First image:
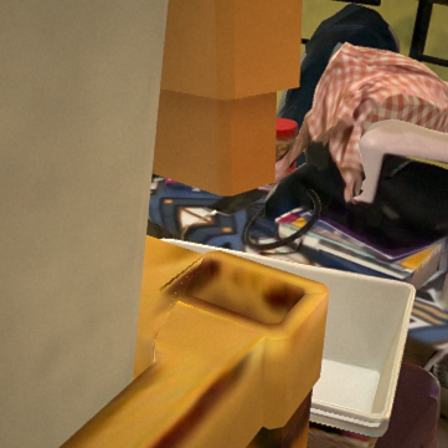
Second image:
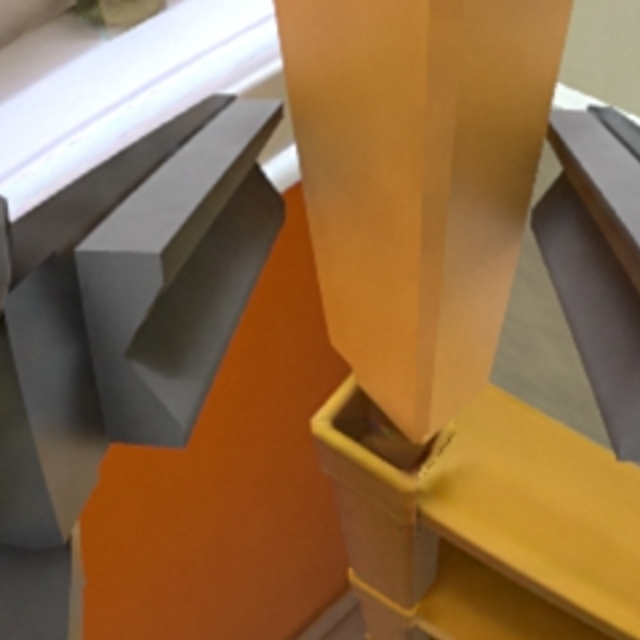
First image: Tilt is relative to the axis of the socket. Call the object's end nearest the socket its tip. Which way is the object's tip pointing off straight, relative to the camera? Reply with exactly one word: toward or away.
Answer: toward

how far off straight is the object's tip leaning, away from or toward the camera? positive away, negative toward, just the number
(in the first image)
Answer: -7°

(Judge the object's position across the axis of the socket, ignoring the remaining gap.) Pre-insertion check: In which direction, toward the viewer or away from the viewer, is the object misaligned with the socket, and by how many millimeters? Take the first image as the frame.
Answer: Away from the viewer, 3.9 mm

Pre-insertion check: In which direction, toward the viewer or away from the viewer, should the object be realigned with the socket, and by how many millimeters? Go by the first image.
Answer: Toward the viewer, 3.9 mm

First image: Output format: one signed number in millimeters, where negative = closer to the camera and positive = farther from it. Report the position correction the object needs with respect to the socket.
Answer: -3.9

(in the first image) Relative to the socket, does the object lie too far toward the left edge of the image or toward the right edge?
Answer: It lies too far toward the left edge.
